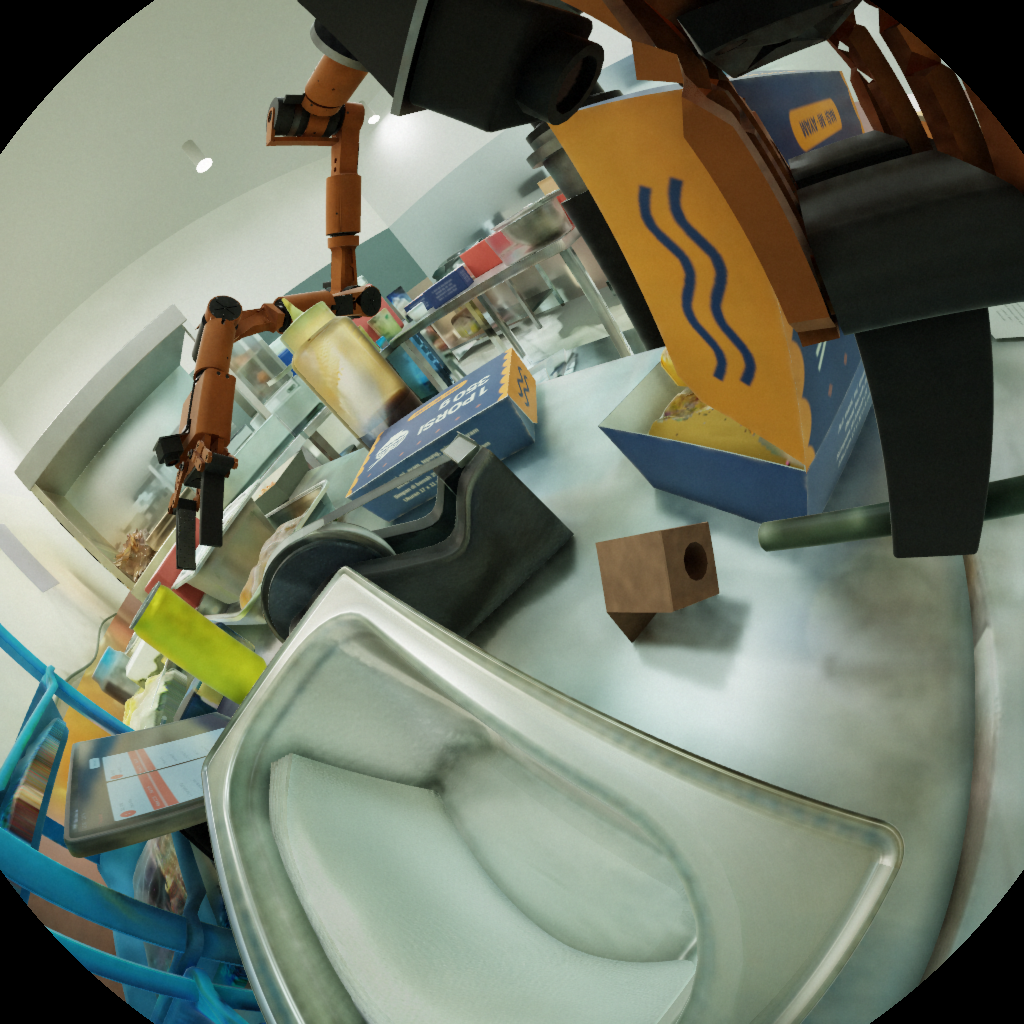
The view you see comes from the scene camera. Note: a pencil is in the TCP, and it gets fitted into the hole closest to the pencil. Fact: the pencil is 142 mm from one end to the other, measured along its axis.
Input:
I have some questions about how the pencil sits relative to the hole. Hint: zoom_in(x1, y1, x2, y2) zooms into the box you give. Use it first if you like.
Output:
zoom_in(620, 400, 900, 680)
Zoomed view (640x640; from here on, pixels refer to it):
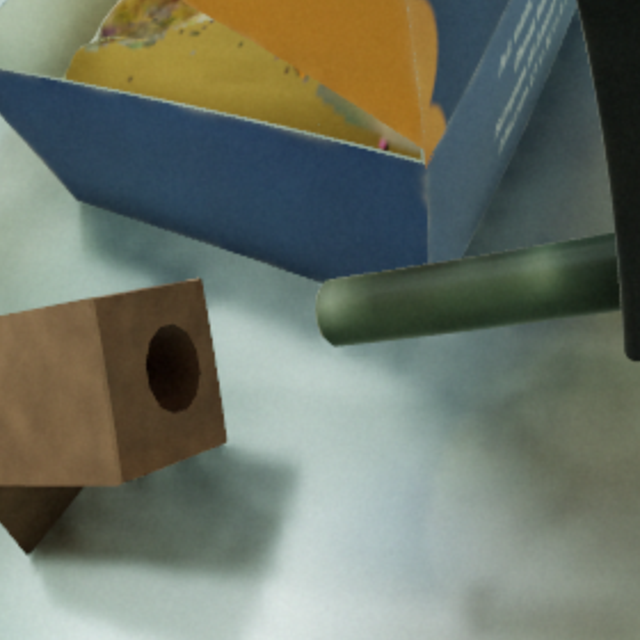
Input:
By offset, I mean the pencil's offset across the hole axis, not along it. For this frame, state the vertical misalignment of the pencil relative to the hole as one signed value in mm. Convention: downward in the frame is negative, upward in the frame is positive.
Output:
+4 mm
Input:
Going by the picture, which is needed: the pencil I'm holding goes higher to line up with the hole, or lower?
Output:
lower
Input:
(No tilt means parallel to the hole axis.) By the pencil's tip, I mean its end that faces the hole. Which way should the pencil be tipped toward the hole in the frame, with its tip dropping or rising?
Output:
dropping
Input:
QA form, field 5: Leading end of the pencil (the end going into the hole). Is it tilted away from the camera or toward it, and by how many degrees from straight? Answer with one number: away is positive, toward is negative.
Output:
-4.1°
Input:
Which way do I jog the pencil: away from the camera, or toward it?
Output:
away
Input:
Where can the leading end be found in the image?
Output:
[326, 313]
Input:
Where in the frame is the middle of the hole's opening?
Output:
[173, 368]
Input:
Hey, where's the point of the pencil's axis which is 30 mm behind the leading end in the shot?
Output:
[556, 280]
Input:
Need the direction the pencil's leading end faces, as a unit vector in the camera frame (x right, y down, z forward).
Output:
[-0.53, 0.15, 0.83]
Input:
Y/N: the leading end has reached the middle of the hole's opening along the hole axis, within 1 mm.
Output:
no
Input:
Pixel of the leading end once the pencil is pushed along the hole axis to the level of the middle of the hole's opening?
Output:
[146, 342]
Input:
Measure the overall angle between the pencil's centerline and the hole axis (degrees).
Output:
4.5°
